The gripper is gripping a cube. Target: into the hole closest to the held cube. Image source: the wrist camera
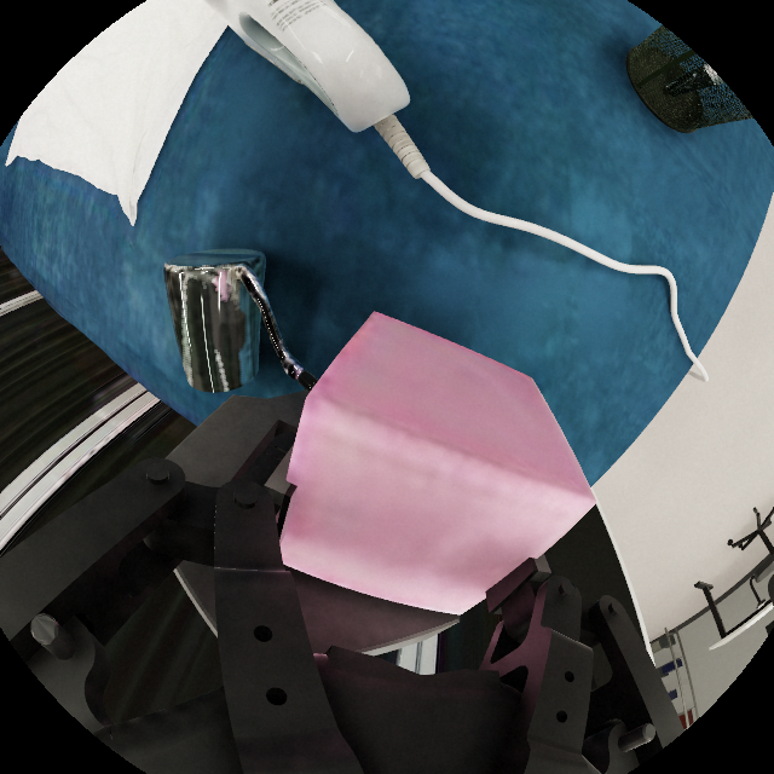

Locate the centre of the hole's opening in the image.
[320, 495]

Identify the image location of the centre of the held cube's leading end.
[384, 521]

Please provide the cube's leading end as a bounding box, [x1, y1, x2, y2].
[270, 441, 460, 615]

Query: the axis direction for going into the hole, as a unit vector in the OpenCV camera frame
[-0.35, 0.81, 0.47]

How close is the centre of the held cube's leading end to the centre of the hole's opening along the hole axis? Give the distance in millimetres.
2.7 mm

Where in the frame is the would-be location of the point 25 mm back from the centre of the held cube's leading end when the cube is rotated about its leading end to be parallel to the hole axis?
[408, 483]

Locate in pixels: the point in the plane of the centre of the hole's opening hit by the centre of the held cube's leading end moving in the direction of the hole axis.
[382, 525]

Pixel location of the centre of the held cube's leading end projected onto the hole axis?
[321, 492]

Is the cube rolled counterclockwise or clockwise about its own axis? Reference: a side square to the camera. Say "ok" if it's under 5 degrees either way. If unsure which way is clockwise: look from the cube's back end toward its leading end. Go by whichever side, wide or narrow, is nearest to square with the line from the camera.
Counterclockwise
